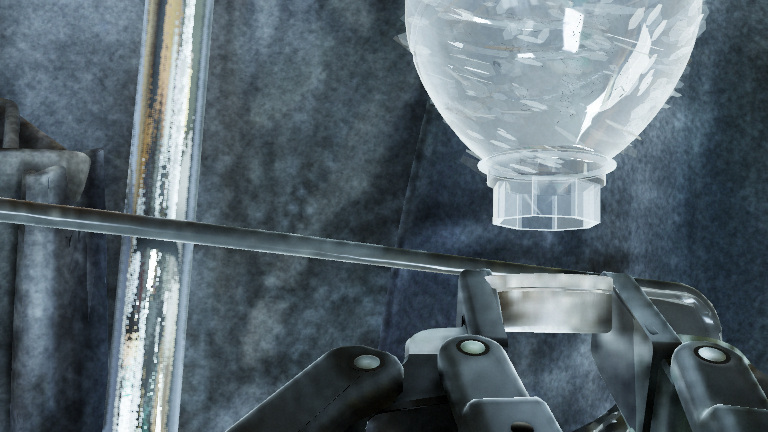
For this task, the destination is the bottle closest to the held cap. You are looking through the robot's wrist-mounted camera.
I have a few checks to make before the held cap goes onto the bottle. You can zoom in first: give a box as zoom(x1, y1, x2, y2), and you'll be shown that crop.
zoom(450, 210, 630, 390)
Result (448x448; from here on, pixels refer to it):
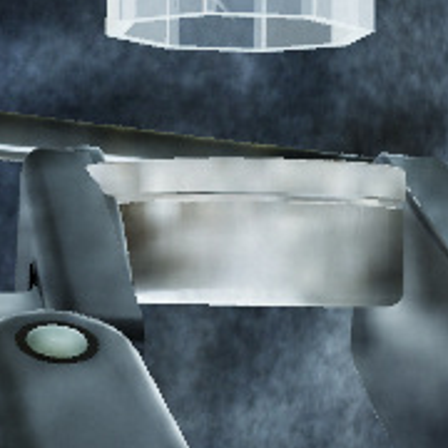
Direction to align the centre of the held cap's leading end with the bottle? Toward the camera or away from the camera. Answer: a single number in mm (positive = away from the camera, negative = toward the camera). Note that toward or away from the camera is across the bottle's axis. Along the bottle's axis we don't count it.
-6.8
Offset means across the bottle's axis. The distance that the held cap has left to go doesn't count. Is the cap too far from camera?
Yes
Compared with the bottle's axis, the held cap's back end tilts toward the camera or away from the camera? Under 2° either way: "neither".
neither
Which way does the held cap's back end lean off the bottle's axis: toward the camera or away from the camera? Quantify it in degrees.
0°
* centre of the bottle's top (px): x=236, y=33
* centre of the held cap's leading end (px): x=239, y=169
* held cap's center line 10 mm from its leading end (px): x=241, y=282
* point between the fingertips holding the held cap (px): x=223, y=247
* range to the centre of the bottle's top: 16.0 cm
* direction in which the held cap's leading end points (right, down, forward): [0.02, -0.99, 0.15]
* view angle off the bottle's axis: 81°
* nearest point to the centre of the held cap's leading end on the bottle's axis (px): x=235, y=163
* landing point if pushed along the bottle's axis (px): x=241, y=44
